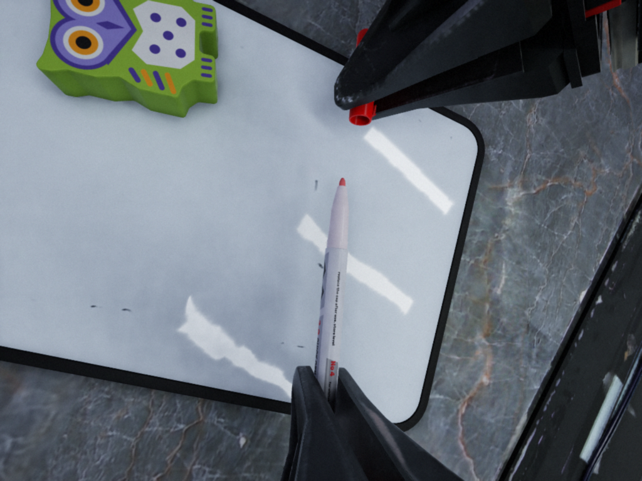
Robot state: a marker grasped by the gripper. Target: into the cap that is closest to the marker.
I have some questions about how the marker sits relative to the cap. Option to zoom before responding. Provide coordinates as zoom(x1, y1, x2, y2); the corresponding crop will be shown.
zoom(270, 80, 450, 260)
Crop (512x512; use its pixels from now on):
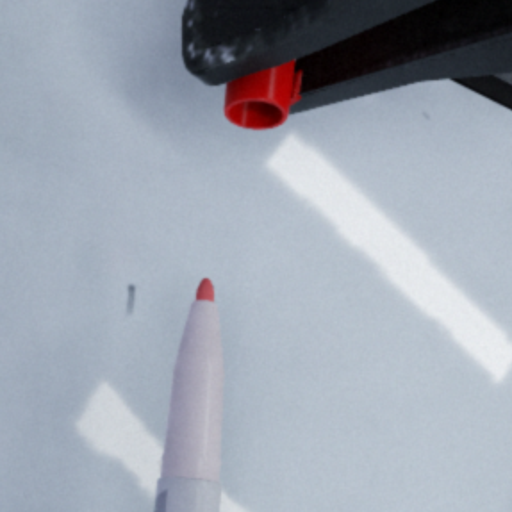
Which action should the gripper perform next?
Swing the marker's tail end 3° away from the camera, pivoting on its leading end. Move the marker 4.9 mm right. Then slide it straight in.
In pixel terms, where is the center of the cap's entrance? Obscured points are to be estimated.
(255, 114)
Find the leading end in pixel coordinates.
(206, 278)
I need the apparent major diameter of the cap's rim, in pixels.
54
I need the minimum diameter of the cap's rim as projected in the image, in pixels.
27
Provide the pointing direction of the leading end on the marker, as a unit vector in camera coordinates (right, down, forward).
[0.09, -0.99, 0.13]
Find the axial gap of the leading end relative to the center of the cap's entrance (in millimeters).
27.8
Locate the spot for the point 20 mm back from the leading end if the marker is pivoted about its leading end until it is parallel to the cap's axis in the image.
(192, 401)
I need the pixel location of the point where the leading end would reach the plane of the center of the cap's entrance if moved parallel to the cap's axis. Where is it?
(225, 112)
